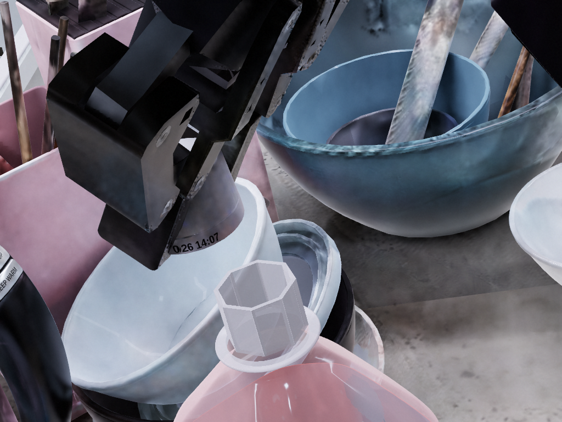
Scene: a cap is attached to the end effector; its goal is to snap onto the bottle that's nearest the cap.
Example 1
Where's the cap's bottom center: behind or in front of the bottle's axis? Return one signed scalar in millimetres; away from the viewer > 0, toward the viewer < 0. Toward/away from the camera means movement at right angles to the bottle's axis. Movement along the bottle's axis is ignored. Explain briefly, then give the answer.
Bottom at (194, 224), bottle at (254, 284)
Gap along the axis ≈ 22.1 mm
Pushed straight on, it lands at (212, 282)
Its miss has a component of 13.9 px away from the viewer
Scale that way ≈ 1.86 px/mm
Offset = 13.9 / 1.86 = 7.5 mm
Final answer: 7.5
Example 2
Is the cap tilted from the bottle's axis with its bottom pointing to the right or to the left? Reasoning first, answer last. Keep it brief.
Bottom at (194, 224)
10 mm back along its center line: (184, 196)
If it were straight, that would be at (185, 196)
The difference has a component of 1.1 px to the left
At about 3.4 px/mm, that's 1.1 / 3.4 = 0.3 mm
Its rear end leans asin(0.3 / 10) = 2° that way, so its bottom points to the right
Final answer: right
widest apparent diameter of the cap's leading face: 105 px
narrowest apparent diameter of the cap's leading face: 53 px
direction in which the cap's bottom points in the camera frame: [0.25, 0.82, 0.52]
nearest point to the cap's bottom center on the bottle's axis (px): (237, 225)
